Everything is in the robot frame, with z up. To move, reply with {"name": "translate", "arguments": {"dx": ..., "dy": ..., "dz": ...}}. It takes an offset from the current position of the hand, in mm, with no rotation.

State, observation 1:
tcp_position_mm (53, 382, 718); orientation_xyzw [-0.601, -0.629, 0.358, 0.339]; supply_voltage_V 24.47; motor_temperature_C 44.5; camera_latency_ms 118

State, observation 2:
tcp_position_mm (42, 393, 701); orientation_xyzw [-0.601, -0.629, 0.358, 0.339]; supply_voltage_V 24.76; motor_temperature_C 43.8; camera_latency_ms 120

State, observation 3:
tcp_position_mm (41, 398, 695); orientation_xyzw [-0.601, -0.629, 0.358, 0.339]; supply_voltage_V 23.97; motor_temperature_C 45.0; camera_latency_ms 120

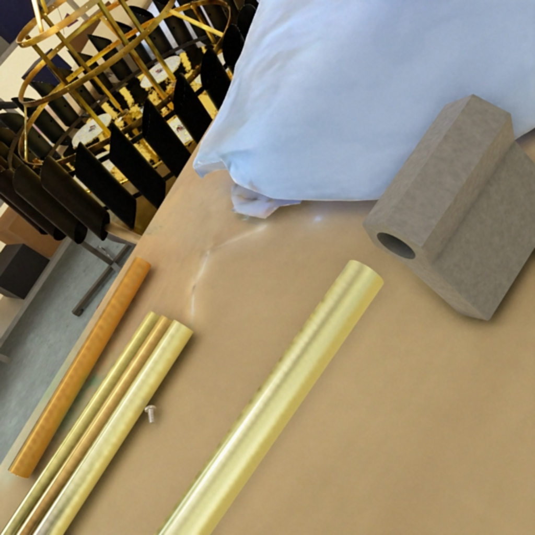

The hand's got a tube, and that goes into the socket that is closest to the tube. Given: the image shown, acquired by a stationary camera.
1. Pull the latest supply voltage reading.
23.97 V
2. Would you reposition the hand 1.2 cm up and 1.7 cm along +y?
{"name": "translate", "arguments": {"dx": 0, "dy": 17, "dz": 12}}
